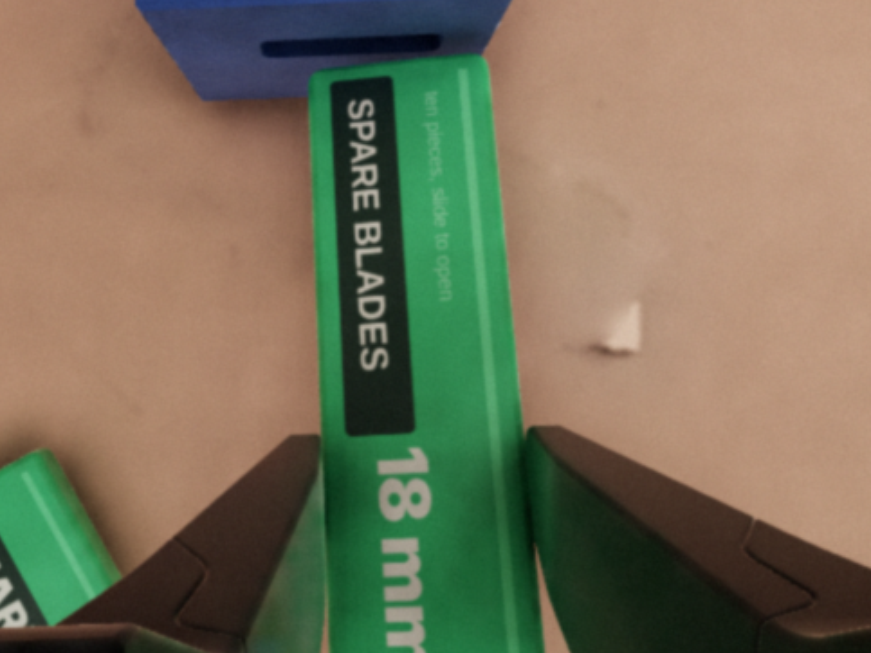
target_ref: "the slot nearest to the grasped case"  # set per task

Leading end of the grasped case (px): [397, 69]
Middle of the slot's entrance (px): [351, 46]
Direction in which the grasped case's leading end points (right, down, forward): [-0.04, -0.96, 0.26]
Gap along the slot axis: 4 mm
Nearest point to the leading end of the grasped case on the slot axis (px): [352, 72]
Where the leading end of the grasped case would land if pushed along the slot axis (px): [396, 42]
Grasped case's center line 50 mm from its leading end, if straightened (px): [409, 409]
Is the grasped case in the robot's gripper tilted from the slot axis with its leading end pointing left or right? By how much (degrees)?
Left, 1 degree
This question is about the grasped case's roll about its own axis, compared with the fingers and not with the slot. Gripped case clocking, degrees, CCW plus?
+6°
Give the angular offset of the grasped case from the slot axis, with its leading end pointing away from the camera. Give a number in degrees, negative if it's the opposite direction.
15
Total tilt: 15 degrees
